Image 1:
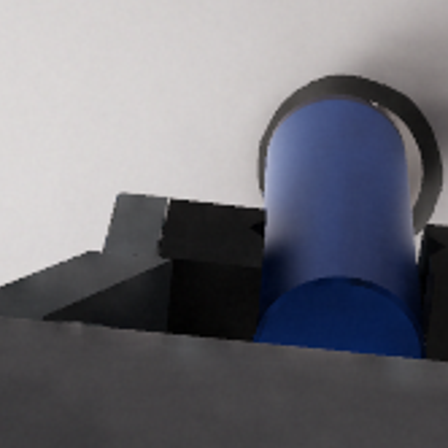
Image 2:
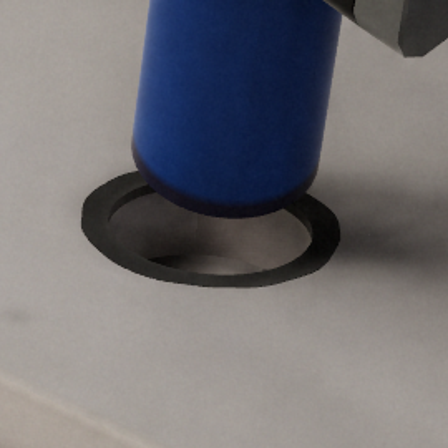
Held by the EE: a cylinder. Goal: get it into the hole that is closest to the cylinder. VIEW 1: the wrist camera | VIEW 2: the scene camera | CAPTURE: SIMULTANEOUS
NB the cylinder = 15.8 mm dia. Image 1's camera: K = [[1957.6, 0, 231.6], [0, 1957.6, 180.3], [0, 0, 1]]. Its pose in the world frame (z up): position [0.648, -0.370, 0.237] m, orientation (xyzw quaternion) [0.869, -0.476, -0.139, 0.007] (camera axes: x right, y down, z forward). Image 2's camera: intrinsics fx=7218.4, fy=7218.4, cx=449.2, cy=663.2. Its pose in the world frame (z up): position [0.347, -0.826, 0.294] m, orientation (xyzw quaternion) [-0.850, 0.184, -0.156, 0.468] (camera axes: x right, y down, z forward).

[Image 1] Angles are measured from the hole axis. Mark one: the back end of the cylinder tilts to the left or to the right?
right
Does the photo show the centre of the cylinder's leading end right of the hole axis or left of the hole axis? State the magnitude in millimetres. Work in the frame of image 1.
left, 1 mm
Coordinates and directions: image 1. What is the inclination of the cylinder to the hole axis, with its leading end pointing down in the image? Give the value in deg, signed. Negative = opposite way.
-13.8
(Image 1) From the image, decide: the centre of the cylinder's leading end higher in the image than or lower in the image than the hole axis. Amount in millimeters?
higher, 2 mm
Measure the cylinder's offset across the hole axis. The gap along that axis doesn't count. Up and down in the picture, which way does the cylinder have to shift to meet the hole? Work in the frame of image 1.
Down
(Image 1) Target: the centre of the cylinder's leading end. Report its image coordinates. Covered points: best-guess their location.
(336, 158)
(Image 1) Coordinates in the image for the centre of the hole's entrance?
(349, 170)
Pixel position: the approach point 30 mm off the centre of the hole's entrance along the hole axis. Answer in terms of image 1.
(297, 211)
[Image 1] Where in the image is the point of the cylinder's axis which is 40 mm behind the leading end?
(338, 313)
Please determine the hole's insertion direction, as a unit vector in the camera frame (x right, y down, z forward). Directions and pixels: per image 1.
[0.24, -0.14, 0.96]
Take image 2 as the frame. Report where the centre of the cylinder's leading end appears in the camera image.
(224, 155)
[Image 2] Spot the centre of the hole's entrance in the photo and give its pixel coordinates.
(210, 226)
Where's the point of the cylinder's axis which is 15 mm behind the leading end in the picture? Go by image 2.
(243, 25)
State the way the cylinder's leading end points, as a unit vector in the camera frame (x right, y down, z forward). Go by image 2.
[-0.12, 0.66, 0.74]
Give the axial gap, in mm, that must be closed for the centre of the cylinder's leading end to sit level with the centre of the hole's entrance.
6 mm
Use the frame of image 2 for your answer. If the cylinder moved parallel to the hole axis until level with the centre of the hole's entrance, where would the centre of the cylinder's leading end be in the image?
(219, 214)
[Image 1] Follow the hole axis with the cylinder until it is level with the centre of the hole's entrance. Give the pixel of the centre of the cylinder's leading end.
(345, 151)
